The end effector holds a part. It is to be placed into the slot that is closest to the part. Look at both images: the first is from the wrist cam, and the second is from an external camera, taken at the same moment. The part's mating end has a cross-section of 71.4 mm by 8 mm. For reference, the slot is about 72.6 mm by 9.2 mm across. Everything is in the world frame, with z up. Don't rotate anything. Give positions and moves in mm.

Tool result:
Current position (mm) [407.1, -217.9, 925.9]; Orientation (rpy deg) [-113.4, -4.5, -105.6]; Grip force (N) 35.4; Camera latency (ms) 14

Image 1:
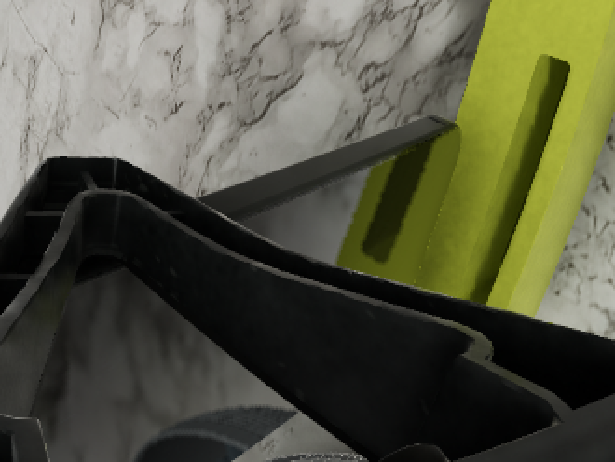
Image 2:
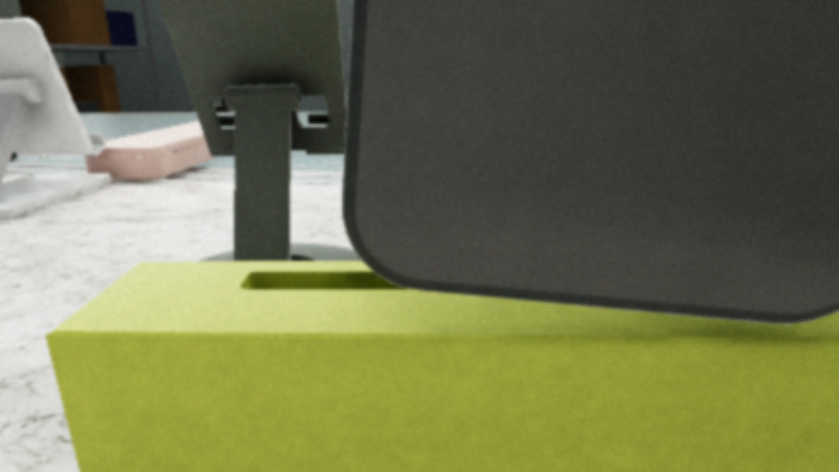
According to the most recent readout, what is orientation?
[-113.4, -4.5, -105.6]
